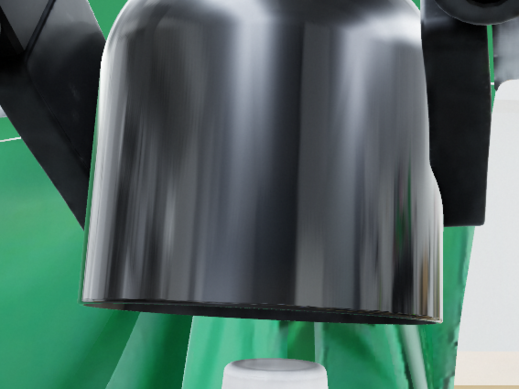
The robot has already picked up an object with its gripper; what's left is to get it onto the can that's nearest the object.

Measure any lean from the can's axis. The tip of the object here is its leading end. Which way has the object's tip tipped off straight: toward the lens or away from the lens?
Toward the lens, by 6.4°.
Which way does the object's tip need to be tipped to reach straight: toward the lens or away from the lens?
Away from the lens, by 6.4°.
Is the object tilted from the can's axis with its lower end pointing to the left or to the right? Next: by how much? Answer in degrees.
Left, 1.8 degrees
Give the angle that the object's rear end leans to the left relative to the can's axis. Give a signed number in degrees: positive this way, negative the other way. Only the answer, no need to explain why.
-1.8
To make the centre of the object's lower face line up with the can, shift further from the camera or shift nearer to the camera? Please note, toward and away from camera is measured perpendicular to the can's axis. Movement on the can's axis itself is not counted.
Further
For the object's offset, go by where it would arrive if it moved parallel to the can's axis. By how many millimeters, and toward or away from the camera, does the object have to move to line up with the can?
1.9 mm away from the camera.
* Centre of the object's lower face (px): [259, 315]
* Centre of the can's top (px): [275, 364]
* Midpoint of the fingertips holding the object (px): [286, 200]
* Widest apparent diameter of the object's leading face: 366 px
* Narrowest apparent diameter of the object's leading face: 11 px
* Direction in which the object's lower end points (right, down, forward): [-0.05, 0.99, -0.13]
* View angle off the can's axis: 81.7 degrees
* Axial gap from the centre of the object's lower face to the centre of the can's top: 7.5 mm
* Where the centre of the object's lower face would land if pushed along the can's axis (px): [258, 365]
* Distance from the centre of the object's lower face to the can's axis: 3.2 mm
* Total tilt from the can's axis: 6.6 degrees
